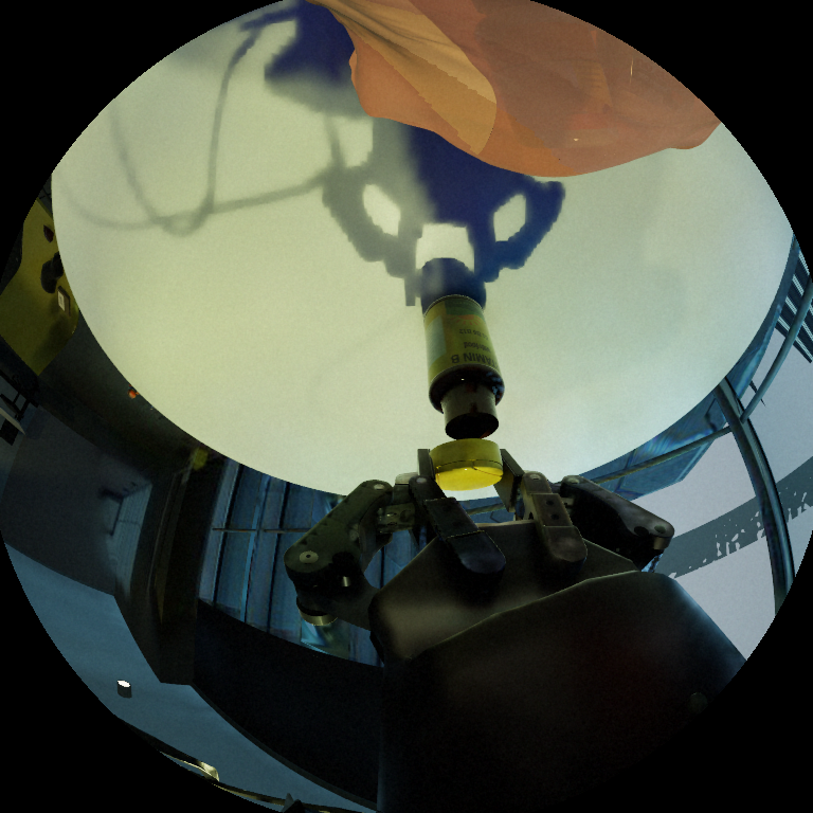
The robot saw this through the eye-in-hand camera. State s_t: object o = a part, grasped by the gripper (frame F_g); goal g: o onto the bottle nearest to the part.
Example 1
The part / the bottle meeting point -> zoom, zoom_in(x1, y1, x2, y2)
zoom_in(400, 390, 520, 510)
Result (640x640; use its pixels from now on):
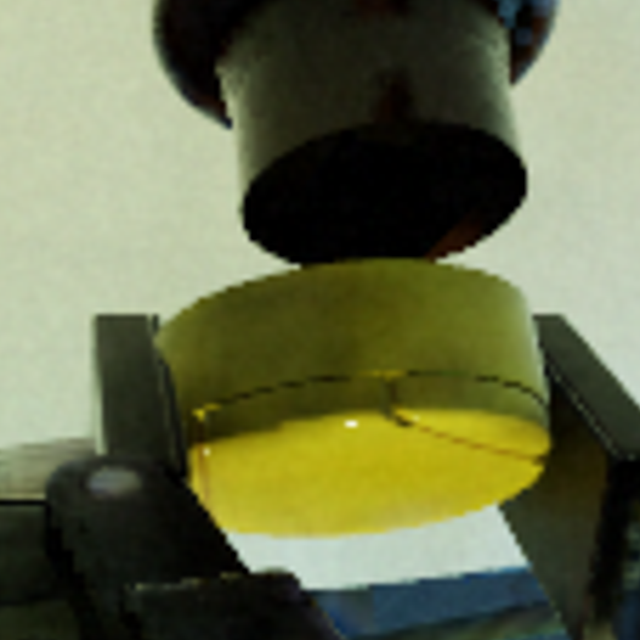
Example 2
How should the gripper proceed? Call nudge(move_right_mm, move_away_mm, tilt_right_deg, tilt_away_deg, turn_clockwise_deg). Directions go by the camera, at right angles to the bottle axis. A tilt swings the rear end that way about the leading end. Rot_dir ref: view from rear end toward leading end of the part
nudge(6.2, 1.8, 1, -5, 0)
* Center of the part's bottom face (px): [343, 337]
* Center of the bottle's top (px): [384, 202]
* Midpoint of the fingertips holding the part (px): [324, 395]
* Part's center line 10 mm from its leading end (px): [351, 428]
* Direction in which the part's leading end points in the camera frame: [-0.01, -0.86, 0.51]
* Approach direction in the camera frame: [0.00, -0.81, 0.59]
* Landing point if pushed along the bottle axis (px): [327, 202]
